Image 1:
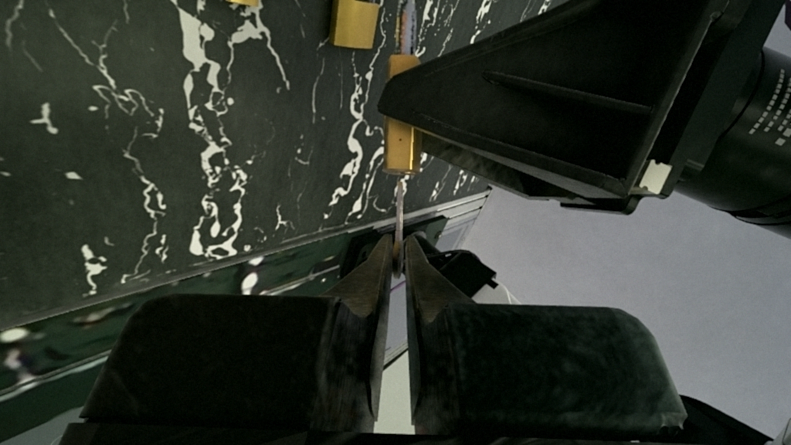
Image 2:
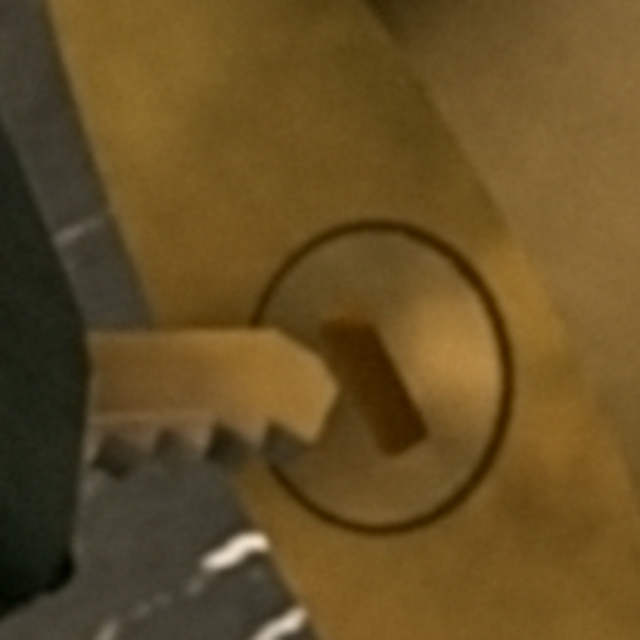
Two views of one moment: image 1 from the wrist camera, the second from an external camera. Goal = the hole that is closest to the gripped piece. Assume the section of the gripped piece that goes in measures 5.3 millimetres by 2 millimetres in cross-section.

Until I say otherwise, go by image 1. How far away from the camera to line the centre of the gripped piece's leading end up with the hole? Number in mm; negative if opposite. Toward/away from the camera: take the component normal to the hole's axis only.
0.3
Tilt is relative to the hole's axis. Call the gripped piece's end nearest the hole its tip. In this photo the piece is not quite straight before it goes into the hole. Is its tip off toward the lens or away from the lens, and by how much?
Away from the lens, 2°
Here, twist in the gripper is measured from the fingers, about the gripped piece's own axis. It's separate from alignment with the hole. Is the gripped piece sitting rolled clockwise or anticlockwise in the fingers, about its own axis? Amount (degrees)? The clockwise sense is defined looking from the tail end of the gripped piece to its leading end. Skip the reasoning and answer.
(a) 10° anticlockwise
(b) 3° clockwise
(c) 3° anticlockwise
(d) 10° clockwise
a
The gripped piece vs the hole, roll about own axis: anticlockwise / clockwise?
Anticlockwise
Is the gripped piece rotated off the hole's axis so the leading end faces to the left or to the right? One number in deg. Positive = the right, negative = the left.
-1
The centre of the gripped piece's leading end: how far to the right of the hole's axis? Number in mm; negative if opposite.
-0.5
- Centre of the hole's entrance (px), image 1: [401, 173]
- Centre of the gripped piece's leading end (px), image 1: [400, 181]
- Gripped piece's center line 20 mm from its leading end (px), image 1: [399, 228]
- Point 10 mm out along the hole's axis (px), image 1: [400, 196]
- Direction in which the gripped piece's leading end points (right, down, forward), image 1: [0.03, -1.00, -0.06]
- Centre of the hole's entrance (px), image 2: [373, 379]
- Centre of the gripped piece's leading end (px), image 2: [311, 383]
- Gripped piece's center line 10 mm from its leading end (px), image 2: [162, 391]
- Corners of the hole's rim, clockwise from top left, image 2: [312, 324], [357, 291], [434, 434], [388, 466]
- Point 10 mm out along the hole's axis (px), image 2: [232, 398]
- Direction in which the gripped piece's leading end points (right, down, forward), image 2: [0.60, -0.15, 0.79]
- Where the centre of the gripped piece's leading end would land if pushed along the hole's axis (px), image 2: [360, 377]
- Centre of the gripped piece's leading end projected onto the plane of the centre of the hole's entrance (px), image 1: [400, 173]
